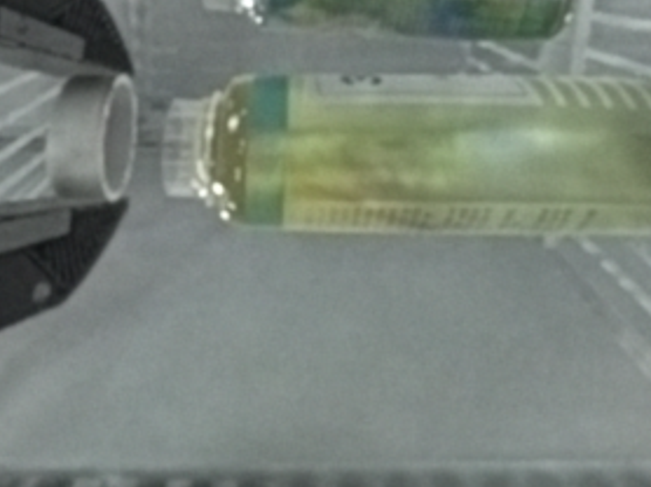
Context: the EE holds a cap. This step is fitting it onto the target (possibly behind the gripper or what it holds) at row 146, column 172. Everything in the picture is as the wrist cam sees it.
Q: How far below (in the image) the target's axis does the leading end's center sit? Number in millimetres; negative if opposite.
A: -2.6

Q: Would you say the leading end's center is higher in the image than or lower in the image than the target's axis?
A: Higher

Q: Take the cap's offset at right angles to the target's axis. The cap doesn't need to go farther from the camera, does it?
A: Yes, it does.

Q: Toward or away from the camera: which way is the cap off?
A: Toward the camera

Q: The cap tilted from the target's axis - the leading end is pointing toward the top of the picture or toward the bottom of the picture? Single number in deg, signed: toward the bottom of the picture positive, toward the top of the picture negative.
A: 0.0
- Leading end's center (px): (120, 136)
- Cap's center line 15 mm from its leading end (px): (72, 135)
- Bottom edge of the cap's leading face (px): (114, 201)
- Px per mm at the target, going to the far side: 0.6
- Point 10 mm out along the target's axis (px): (144, 145)
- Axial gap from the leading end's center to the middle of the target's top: 12.7 mm
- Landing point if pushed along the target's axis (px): (160, 138)
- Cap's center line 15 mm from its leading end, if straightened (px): (72, 135)
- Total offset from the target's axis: 20.6 mm
